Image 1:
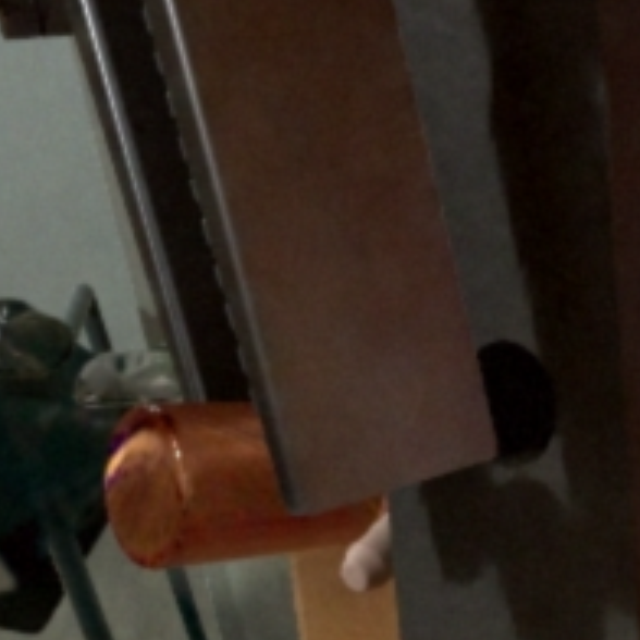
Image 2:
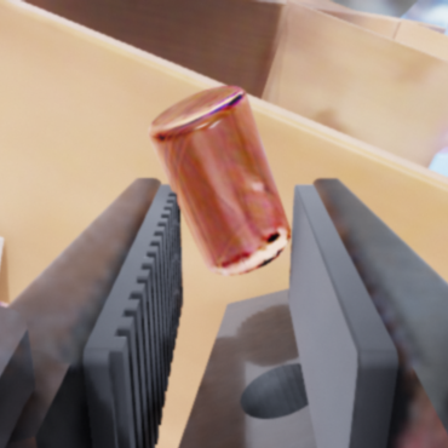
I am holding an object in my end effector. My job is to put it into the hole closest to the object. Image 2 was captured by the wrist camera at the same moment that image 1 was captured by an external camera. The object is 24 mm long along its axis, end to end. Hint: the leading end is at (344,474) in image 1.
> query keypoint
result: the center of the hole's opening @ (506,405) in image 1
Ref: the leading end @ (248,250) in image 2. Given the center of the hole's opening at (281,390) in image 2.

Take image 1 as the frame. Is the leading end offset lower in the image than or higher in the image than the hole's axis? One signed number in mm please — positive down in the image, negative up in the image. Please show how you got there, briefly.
Leading end at (344,474), hole at (506,405)
Gap along the axis ≈ 26.0 mm
Pushed straight in, it lands at (498,437)
Its miss has a component of 29.5 px down in the image
Scale that way ≈ 7.78 px/mm
Offset = 29.5 / 7.78 = 3.8 mm
Answer: +3.8
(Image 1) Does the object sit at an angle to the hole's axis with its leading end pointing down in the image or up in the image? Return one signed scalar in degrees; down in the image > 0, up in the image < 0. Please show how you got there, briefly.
Leading end at (344,474)
20 mm back along its center line: (182,484)
If it were straight, that would be at (186,511)
The difference has a component of 27.8 px up in the image
At about 10.3 px/mm, that's 27.8 / 10.3 = 2.7 mm
Its rear end leans asin(2.7 / 20) = 8° that way, so its leading end points down in the image
Answer: +8
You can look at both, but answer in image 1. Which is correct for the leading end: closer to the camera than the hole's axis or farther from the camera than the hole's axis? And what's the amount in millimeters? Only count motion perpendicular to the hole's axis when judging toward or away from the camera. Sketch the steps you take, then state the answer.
Image 1: leading end at (344,474), hole at (506,405)
Image 2: leading end at (248,250), hole at (281,390)
Let g be the gap along the axis, d the offset away from image 1's camera, and s the offset downward in image 1
s ≈ 3.8 mm
In image 1 it looks 19.2 mm out along the axis: 0.66 g + 0.75 d - 0.02 s = 19.2
In image 2 it looks 23.8 mm out along the axis: 0.84 g - 0.06 d + 0.53 s = 23.8
Solving: g = 26.1 mm, d = 2.7 mm
Answer: farther, 2.7 mm
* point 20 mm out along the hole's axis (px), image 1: (392,428)
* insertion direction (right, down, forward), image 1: [0.65, -0.14, 0.74]
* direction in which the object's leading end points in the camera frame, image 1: [0.67, 0.00, 0.74]
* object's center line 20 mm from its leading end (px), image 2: (205,137)
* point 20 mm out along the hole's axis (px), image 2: (246,295)
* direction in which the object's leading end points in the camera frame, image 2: [0.35, 0.71, 0.61]
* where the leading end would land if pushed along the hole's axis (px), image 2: (293,374)
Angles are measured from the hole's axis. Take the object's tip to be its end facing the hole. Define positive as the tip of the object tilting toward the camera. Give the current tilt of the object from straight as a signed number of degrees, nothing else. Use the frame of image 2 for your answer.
-8
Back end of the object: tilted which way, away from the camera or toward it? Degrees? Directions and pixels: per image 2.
Toward the camera, 8°
